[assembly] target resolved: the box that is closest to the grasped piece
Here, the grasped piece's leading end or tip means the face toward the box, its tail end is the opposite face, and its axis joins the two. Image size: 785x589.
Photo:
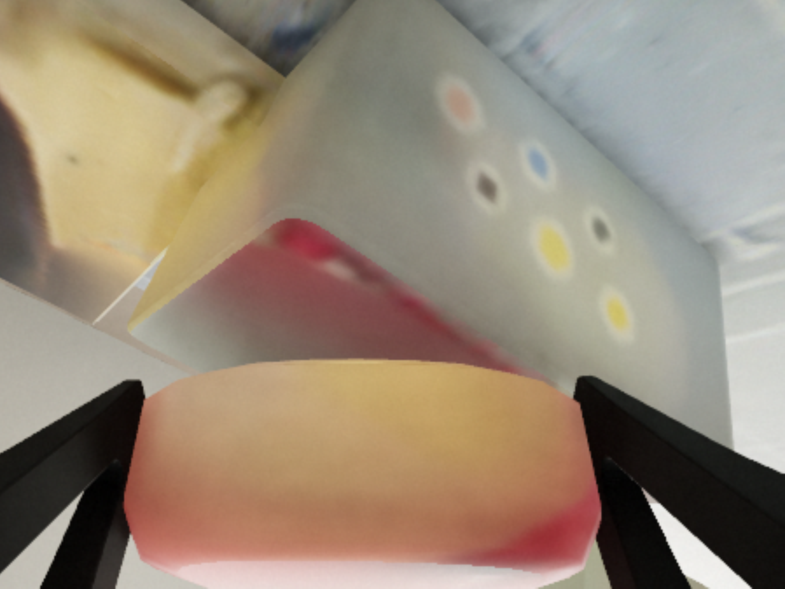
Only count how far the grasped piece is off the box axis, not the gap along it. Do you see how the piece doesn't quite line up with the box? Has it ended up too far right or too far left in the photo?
It's ended up too far left.
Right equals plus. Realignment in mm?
8.8 mm
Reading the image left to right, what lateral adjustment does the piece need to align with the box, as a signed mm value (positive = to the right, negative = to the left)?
+8.8 mm
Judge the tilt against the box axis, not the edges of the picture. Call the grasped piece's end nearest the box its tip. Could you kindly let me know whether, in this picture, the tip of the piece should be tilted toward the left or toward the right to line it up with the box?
The tip should be tilted toward the right.
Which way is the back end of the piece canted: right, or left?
It's canted right.
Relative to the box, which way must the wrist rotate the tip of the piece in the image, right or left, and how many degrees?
Right, 15 degrees
